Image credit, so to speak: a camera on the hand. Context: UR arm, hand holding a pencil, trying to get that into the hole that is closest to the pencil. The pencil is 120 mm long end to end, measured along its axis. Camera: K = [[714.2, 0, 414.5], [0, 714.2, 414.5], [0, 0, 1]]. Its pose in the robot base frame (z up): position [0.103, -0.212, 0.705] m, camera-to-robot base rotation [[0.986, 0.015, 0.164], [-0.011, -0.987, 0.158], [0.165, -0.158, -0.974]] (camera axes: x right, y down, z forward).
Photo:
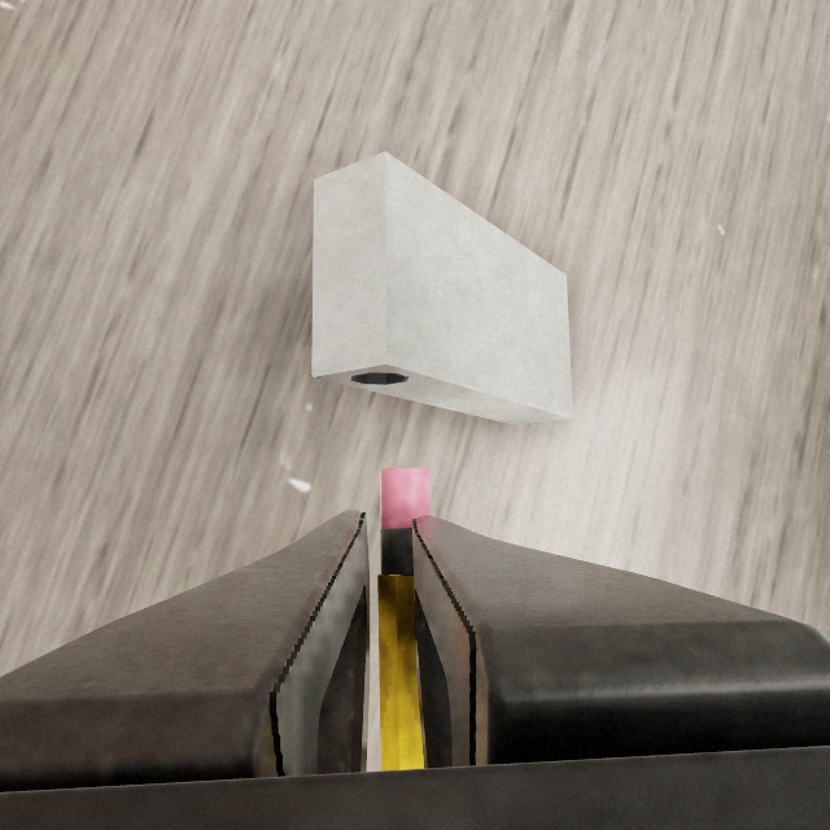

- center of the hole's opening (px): [379, 378]
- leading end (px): [404, 469]
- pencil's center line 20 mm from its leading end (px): [407, 599]
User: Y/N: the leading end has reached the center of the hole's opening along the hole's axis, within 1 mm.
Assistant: no
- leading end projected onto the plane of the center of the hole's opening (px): [403, 368]
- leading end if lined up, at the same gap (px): [380, 473]
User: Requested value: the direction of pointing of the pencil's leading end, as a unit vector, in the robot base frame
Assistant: [-0.01, 1.00, -0.02]
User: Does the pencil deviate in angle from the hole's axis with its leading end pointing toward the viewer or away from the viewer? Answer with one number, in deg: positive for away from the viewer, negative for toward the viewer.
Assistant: +1
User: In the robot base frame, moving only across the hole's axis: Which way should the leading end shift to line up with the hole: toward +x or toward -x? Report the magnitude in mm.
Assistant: 3 mm -x
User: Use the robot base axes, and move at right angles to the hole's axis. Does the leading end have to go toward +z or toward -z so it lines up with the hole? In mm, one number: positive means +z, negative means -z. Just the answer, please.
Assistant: -9
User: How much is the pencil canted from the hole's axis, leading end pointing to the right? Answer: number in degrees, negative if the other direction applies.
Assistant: -1
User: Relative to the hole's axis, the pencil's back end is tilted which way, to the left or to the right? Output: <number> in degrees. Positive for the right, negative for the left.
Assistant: +1
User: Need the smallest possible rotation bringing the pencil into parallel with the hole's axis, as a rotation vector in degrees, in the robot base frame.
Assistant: [1, 0, -1]
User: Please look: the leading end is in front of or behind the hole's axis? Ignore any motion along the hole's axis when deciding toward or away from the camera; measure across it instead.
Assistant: in front
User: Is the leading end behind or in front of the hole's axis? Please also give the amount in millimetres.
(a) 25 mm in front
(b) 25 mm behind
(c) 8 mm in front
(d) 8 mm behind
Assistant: c
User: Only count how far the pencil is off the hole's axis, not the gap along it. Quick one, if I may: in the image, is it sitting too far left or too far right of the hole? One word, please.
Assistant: right
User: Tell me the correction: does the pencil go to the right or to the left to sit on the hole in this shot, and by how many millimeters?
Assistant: To the left, 4 millimeters
